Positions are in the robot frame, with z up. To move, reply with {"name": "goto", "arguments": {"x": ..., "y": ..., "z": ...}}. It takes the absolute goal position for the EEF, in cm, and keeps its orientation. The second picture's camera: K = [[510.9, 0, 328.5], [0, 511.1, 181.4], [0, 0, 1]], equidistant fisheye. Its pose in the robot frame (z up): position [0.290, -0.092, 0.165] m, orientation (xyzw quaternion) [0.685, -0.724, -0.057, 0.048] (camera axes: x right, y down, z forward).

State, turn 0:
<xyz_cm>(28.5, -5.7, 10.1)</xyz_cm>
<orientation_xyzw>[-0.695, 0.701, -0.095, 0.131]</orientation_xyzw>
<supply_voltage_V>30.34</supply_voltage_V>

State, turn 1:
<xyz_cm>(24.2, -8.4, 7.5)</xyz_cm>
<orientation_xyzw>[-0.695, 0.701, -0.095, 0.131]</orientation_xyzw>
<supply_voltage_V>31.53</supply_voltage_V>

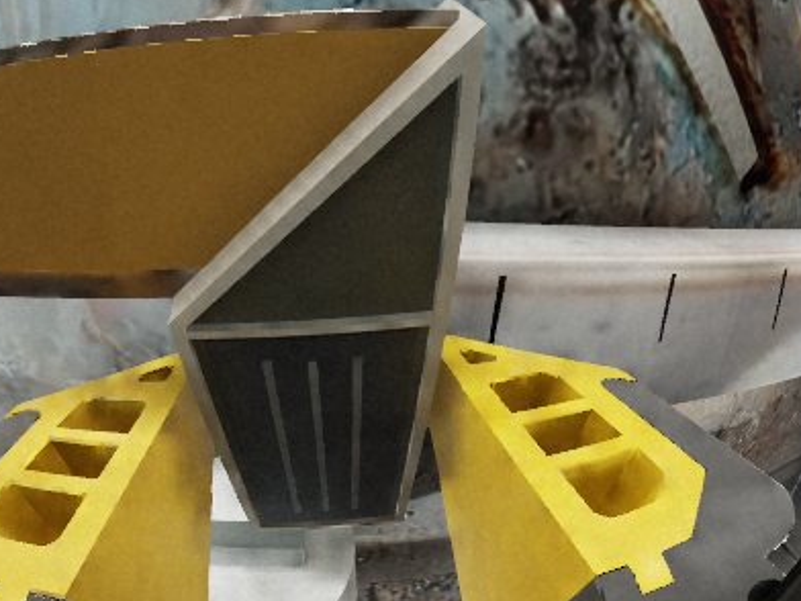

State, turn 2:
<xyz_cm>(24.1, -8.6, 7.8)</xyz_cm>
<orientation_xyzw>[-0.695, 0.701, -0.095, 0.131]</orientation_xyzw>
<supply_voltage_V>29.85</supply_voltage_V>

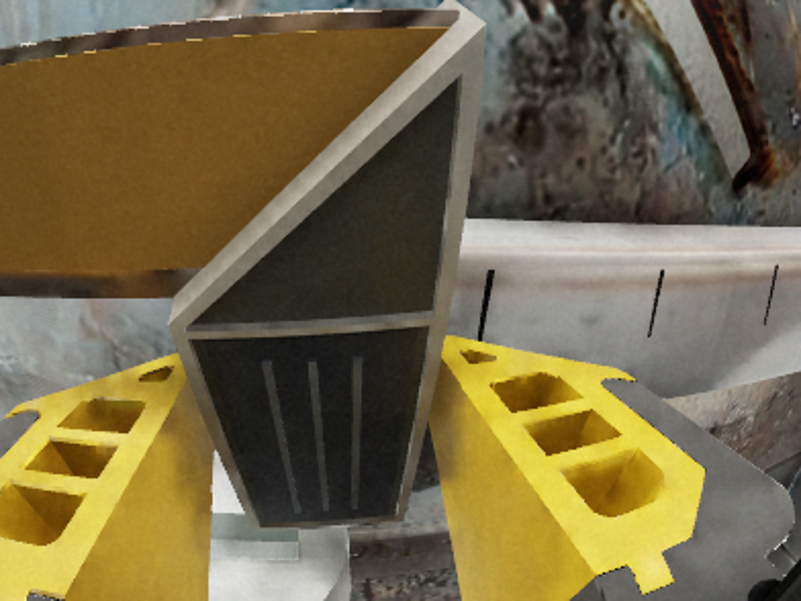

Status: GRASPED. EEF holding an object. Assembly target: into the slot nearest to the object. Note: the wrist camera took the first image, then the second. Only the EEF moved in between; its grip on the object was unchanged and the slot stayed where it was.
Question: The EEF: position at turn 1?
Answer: (24.2, -8.4, 7.5)
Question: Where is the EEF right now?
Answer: (24.1, -8.6, 7.8)
